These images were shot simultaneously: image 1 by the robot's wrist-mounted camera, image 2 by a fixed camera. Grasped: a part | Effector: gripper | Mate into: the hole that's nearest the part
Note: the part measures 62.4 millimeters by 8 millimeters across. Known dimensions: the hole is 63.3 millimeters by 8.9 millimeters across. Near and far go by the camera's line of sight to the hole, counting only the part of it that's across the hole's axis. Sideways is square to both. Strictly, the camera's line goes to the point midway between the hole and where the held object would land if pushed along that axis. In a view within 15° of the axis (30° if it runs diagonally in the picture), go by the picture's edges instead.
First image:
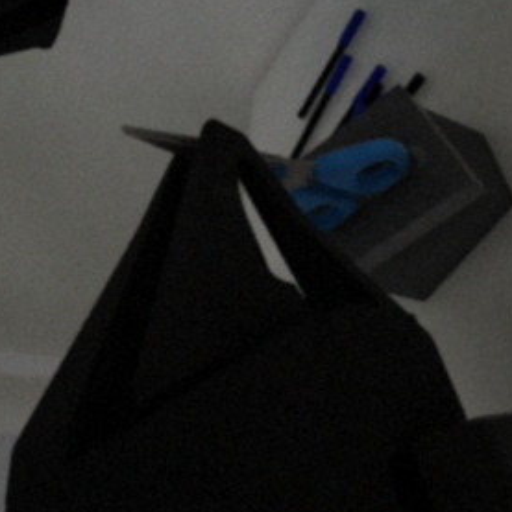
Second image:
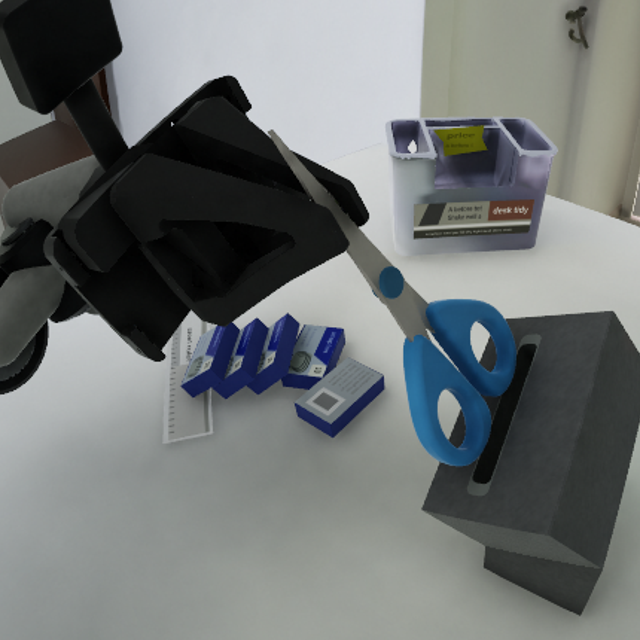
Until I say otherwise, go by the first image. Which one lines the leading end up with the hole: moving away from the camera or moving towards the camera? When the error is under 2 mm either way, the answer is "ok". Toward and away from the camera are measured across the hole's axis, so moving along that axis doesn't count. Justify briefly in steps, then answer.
The first image: leading end at [365, 195], hole at [361, 194]
The second image: leading end at [493, 410], hole at [505, 409]
Let g be the gap along the axis, d the offset away from the first image's camera, and s the offset downward in the first image
s ≈ -0.3 mm
In the first image it looks -1.8 mm out along the axis: 0.38 g + 0.93 d = -1.8
In the second image it looks 3.2 mm out along the axis: 0.7 g - 0.19 d + 0.69 s = 3.2
Solving: g = 3.9 mm, d = -3.5 mm
So: away
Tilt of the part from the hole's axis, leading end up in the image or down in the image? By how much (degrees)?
0 degrees
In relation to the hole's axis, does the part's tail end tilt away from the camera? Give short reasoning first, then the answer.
If it were straight, the part would be seen about 22° from end-on
It's seen about 27° from end-on
Its tail end leans 27 - 22 = 5° away from the camera, so its leading end points towards the camera
So: yes
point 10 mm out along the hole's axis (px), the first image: [353, 192]
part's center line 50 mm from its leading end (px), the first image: [308, 179]
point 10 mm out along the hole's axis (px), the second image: [492, 397]
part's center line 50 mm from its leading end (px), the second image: [425, 330]
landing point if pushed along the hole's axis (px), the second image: [499, 415]
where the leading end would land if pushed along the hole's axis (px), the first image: [368, 195]
